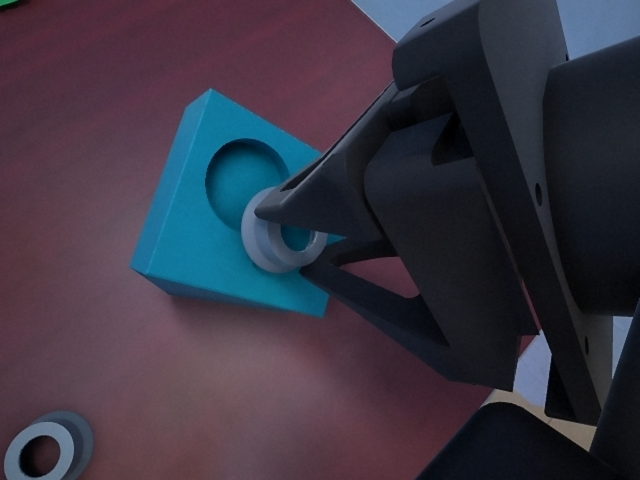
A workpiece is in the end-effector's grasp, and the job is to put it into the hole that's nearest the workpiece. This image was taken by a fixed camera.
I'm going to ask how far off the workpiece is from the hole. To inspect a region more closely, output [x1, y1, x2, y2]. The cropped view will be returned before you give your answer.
[130, 100, 390, 360]
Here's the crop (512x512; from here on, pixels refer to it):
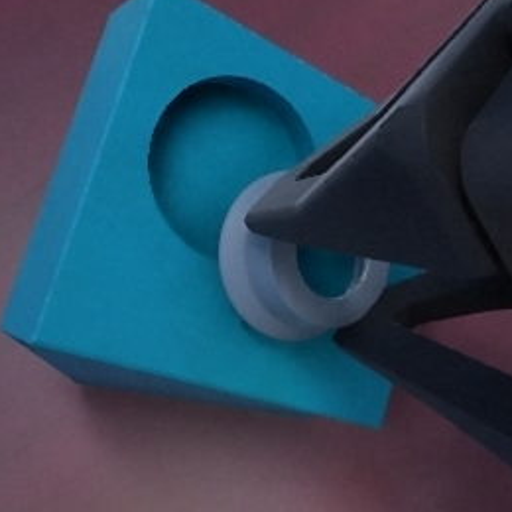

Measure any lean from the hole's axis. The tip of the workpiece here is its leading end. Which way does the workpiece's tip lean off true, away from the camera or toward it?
Toward

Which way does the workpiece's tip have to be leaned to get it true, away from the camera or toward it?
Away

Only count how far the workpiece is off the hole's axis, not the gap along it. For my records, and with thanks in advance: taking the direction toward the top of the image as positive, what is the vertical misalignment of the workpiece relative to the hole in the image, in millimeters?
-19.5 mm

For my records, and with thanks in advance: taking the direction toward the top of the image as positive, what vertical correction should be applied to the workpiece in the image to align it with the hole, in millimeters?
+19.5 mm

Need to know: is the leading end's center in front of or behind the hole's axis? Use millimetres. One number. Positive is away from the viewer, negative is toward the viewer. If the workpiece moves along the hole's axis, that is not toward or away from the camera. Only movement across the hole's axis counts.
10.3

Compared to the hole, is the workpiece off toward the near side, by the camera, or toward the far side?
Toward the far side, 10.3 mm.
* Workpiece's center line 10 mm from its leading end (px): (320, 254)
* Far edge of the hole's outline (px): (318, 168)
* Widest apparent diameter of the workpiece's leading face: 169 px
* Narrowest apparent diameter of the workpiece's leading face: 142 px
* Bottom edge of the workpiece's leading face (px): (302, 339)
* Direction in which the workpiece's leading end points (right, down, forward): [-0.63, 0.00, 0.78]
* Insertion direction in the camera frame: [-0.60, -0.04, 0.80]
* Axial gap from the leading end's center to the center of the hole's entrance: 3.2 mm
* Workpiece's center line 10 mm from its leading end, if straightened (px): (318, 256)
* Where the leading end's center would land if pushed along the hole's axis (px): (287, 255)
